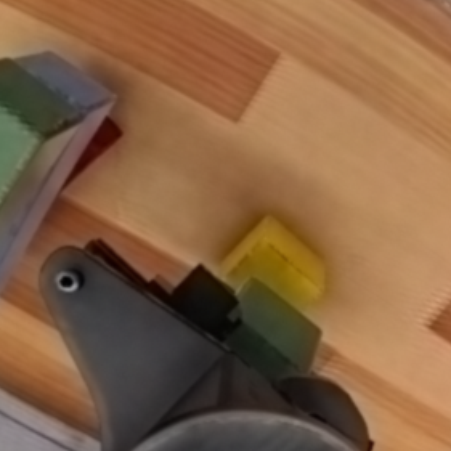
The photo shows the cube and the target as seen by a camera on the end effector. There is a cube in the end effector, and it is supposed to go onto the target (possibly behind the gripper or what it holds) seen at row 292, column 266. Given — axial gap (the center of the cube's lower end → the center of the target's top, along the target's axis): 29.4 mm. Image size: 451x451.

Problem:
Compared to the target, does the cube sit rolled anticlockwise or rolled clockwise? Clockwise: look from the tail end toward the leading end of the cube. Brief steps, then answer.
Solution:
Across its leading end, its midline runs from [225, 304] to [295, 361]
Matched to the target, that would run from [227, 301] to [293, 363]
So it's rolled about 6° anticlockwise
Answer: anticlockwise
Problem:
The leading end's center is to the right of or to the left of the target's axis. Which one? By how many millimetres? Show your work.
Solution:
Leading end at [260, 333], target at [266, 292]
Gap along the axis ≈ 29.4 mm
Pushed straight on, it lands at [267, 291]
Its miss has a component of 0.8 px to the right
Scale that way ≈ 2.82 px/mm
Offset = 0.8 / 2.82 = 0.3 mm
Answer: 0.3 mm right
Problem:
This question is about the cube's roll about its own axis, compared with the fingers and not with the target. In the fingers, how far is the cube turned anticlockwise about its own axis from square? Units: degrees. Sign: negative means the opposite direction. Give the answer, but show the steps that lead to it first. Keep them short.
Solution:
Across its leading end, its midline runs from [225, 304] to [295, 361]
Square in the fingers, that would run from [227, 301] to [293, 363]
So it's rolled about 5° anticlockwise
Answer: 5
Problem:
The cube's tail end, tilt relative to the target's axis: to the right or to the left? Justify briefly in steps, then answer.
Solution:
Leading end at [260, 333]
10 mm back along its center line: [253, 348]
If it were straight, that would be at [257, 349]
The difference has a component of 5.1 px to the left
At about 3.35 px/mm, that's 5.1 / 3.35 = 1.5 mm
Its tail end leans asin(1.5 / 10) = 9° that way, so its leading end points to the right
Answer: left
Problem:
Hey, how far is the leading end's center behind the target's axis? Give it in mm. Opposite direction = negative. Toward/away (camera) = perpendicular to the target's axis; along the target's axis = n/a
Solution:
-0.3
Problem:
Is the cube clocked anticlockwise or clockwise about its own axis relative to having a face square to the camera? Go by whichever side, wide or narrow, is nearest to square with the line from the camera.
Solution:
clockwise
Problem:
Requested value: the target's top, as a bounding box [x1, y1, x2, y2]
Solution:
[208, 236, 326, 342]
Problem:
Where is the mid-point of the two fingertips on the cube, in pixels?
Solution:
[244, 355]
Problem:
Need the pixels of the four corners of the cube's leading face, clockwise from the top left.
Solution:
[252, 271], [325, 330], [268, 389], [199, 335]
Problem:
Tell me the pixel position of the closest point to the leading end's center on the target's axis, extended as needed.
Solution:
[259, 333]
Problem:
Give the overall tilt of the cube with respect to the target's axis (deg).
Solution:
9
